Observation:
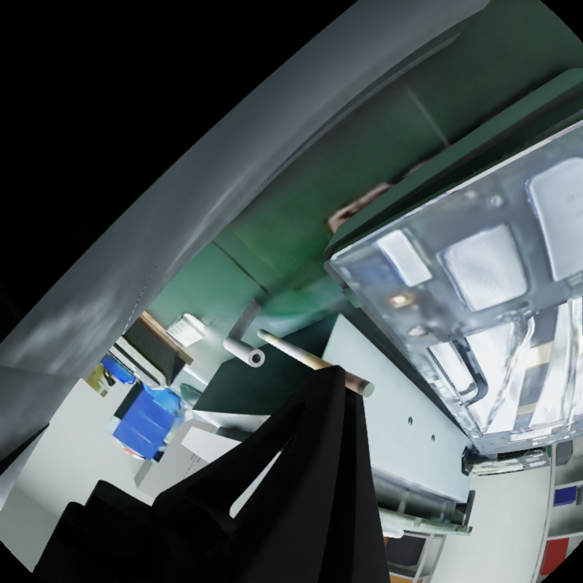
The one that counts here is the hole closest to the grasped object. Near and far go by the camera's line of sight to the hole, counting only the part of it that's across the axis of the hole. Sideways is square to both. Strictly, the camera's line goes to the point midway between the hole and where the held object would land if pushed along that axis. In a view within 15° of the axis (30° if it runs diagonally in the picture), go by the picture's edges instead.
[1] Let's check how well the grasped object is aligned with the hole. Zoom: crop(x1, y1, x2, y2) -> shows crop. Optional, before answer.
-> crop(200, 260, 310, 370)
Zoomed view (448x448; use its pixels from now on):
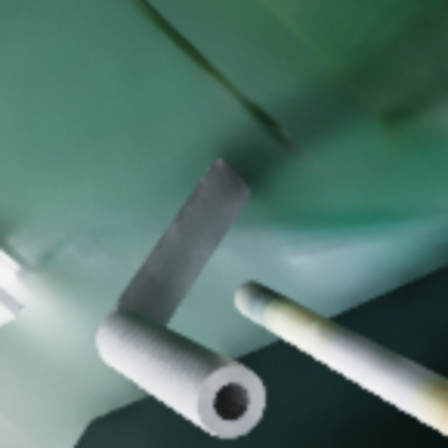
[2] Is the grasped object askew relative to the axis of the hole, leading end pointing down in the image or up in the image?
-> up
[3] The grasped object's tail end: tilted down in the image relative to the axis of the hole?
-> yes
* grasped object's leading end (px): (250, 297)
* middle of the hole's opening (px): (231, 402)
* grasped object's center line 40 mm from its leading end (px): (393, 378)
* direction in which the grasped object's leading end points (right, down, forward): [-0.48, -0.07, 0.88]
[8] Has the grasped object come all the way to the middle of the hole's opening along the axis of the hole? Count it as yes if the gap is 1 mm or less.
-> no
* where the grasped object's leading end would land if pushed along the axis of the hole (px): (240, 294)
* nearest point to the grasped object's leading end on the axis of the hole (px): (241, 407)
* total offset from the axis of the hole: 15.6 mm
